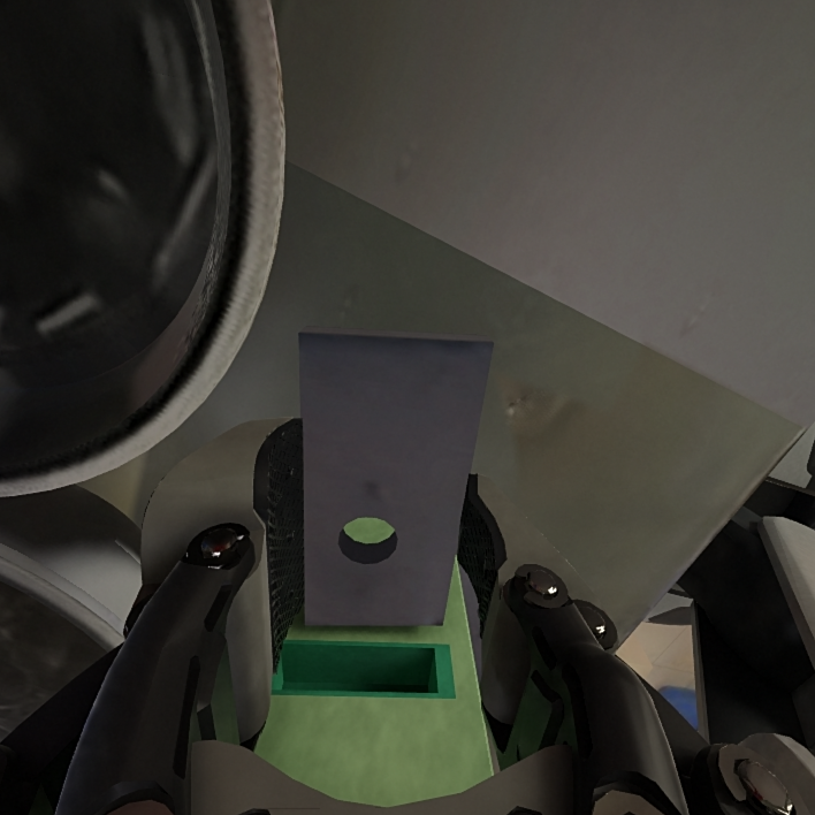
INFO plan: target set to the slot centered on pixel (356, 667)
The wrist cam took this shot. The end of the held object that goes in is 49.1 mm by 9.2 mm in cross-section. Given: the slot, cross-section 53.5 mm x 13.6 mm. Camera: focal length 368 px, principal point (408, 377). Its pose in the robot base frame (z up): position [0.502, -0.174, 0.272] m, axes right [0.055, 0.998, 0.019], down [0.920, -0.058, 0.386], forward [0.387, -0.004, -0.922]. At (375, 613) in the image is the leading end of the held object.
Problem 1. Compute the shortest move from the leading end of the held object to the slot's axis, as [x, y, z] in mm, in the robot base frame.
[-0.7, -5.1, 14.6]
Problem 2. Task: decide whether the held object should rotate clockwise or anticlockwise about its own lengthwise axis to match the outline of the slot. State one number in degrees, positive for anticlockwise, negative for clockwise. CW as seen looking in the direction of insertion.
-1
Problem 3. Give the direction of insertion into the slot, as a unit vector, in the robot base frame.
[0.99, -0.14, 0.00]
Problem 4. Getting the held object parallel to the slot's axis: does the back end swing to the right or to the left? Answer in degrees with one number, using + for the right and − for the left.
1
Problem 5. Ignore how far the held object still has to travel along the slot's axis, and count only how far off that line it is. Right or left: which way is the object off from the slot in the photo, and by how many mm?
Right, 6 mm
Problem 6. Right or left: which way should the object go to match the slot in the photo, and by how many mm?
Left, 6 mm
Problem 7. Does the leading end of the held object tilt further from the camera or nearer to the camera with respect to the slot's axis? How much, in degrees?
nearer, 3 deg
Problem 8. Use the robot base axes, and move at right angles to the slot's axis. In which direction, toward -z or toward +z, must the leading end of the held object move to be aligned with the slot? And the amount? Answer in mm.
+z, 15 mm
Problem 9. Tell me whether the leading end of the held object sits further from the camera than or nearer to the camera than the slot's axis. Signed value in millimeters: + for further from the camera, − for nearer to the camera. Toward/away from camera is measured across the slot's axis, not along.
14
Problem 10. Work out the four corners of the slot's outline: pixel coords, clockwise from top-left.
(280, 643), (434, 647), (438, 693), (267, 689)
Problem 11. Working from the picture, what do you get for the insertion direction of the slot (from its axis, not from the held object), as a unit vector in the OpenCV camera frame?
[-0.08, 0.92, 0.38]
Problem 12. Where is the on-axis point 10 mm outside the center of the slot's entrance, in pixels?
(357, 648)
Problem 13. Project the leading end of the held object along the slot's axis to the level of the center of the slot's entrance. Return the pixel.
(374, 623)
